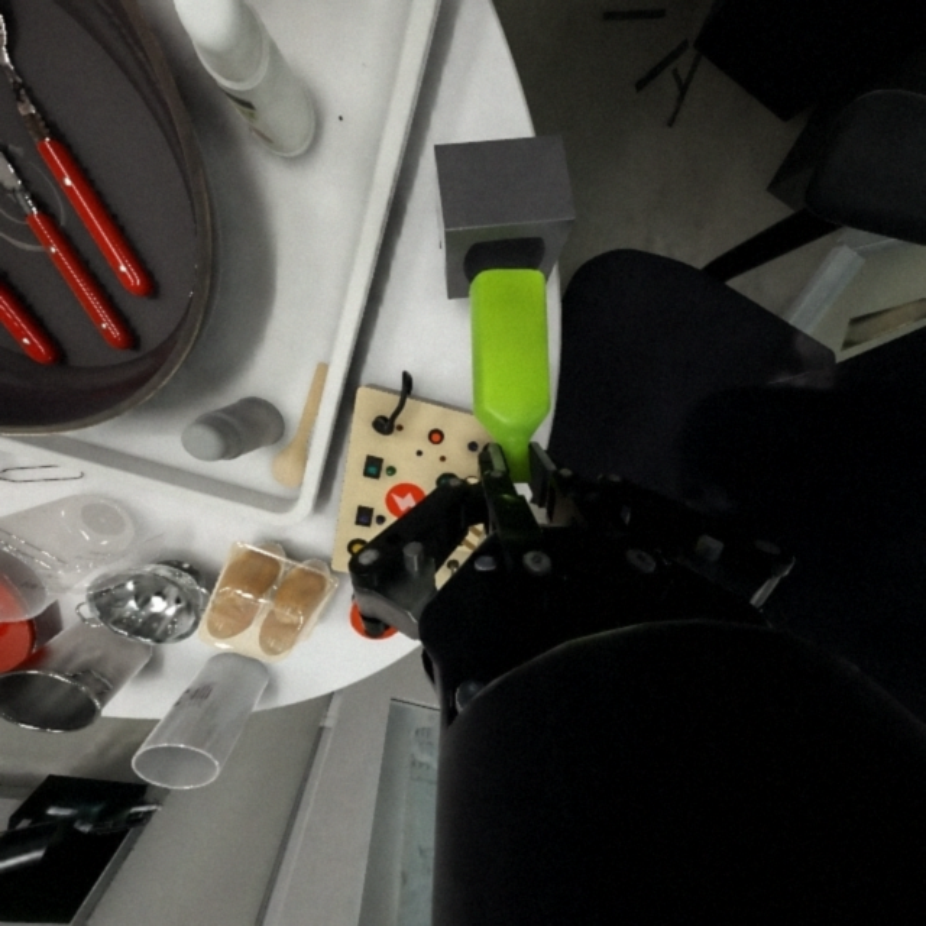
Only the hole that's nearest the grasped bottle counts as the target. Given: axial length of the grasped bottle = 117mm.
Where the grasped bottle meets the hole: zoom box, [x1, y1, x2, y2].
[330, 100, 750, 520]
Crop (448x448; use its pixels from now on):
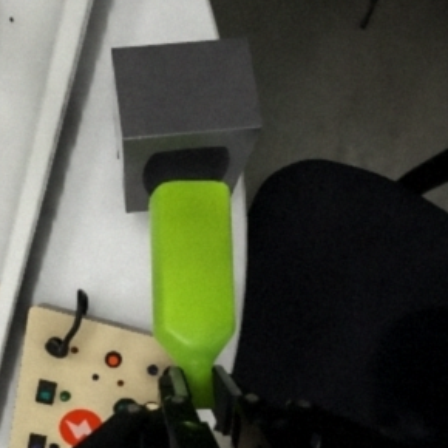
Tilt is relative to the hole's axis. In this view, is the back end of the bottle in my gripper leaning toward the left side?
Yes
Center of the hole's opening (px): [185, 173]
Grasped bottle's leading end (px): [188, 200]
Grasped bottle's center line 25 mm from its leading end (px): [190, 242]
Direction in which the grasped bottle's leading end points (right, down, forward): [-0.02, -1.00, 0.08]
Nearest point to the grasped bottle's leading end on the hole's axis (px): [188, 200]
